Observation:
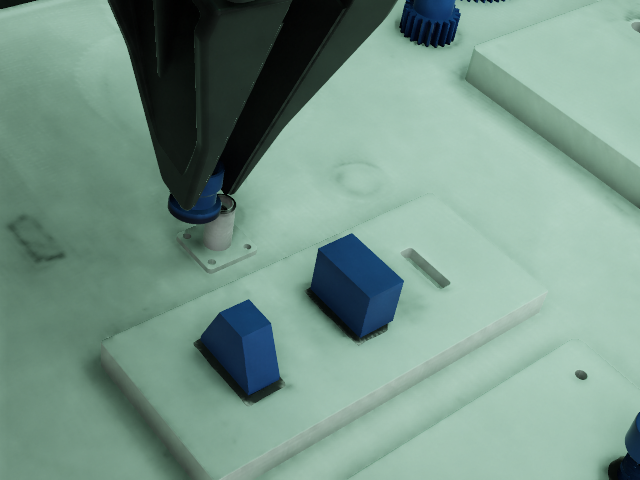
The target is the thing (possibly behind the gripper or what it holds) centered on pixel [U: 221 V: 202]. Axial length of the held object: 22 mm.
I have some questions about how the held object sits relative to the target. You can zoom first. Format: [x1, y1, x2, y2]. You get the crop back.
[130, 170, 260, 300]
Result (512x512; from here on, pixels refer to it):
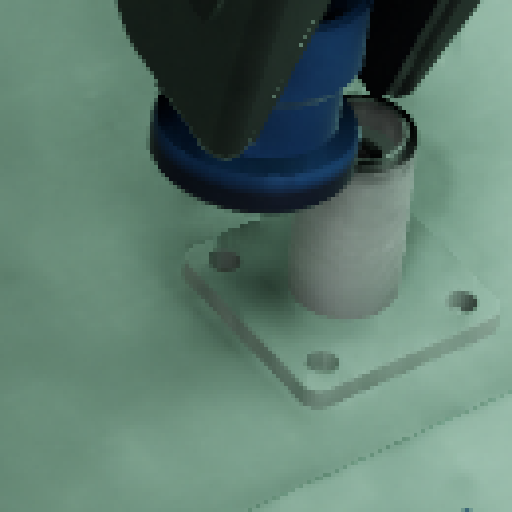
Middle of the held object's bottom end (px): [251, 156]
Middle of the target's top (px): [360, 129]
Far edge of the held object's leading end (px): [258, 97]
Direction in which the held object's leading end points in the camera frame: [-0.18, 0.80, 0.58]
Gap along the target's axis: 2.7 mm
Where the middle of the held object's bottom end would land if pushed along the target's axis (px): [249, 185]
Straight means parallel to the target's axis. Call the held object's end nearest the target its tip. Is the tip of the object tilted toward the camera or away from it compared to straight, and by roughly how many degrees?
Toward the camera, 6°
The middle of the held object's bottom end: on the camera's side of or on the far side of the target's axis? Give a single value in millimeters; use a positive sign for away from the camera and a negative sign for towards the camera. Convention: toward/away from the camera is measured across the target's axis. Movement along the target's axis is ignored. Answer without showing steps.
-7.1
